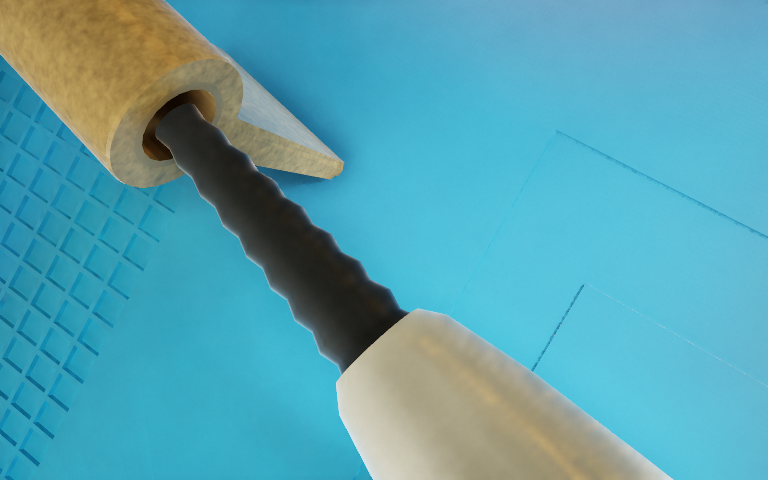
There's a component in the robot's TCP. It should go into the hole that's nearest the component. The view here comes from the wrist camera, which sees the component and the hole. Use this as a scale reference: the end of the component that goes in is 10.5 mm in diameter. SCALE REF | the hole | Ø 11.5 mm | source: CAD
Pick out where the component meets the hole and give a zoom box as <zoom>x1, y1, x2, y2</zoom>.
<zoom>30, 20, 350, 340</zoom>
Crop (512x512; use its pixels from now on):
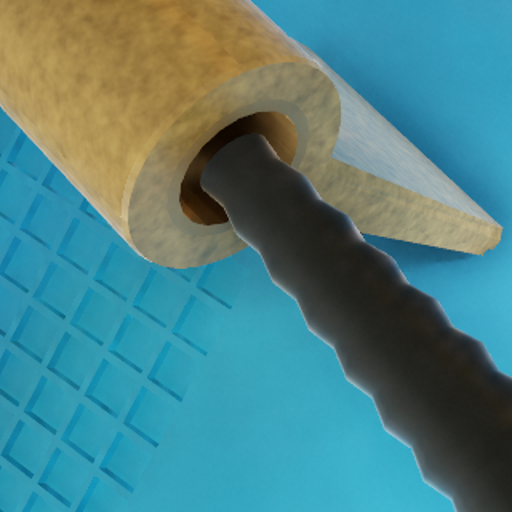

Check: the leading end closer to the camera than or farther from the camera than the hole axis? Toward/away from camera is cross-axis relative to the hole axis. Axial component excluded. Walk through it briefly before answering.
Leading end at [233, 163], hole at [240, 169]
Gap along the axis ≈ 1.1 mm
Pushed straight in, it lands at [225, 154]
Its miss has a component of 21.1 px closer to the camera
Scale that way ≈ 7.2 px/mm
Offset = 21.1 / 7.2 = 2.9 mm
=> Closer

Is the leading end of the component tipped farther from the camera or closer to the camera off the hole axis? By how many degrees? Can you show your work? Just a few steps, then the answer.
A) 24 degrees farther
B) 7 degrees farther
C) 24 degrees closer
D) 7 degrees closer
Leading end at [233, 163]
20 mm back along its center line: [397, 345]
If it were straight, that would be at [399, 329]
The difference has a component of 12.3 px farther from the camera
At about 5.26 px/mm, that's 12.3 / 5.26 = 2.3 mm
Its back end leans asin(2.3 / 20) = 7° that way, so its leading end points closer to the camera
=> D
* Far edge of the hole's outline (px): [267, 196]
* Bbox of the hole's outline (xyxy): [179, 111, 297, 225]
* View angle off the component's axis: 63 degrees
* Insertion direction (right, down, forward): [-0.69, -0.66, 0.30]
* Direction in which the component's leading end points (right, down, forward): [-0.67, -0.72, 0.19]
